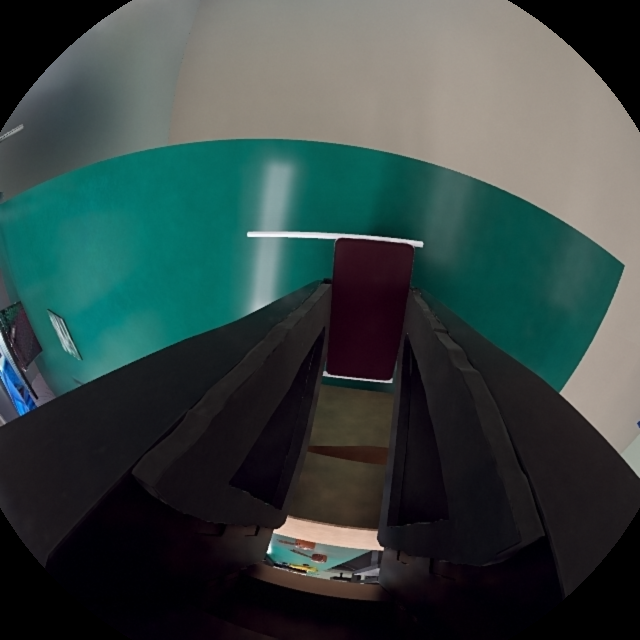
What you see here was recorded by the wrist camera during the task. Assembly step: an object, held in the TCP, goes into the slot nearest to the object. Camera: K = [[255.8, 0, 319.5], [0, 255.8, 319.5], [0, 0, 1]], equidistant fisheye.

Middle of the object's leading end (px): (322,375)
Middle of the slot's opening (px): (363,453)
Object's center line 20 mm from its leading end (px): (327,316)
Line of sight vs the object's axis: 61 degrees
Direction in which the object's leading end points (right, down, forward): [-0.06, 0.96, 0.29]
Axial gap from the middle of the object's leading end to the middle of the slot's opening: 32.6 mm
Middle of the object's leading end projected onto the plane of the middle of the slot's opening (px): (320,434)
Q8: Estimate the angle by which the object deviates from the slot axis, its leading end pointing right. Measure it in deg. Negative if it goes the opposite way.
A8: 0
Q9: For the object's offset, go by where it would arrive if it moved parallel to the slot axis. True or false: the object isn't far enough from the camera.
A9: False
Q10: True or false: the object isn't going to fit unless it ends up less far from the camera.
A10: True
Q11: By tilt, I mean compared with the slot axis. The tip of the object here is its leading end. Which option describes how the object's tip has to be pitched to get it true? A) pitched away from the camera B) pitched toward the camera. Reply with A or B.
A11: A
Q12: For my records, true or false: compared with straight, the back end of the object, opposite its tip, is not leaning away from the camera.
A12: False
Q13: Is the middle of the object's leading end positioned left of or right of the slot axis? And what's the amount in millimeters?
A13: 18.1 mm left
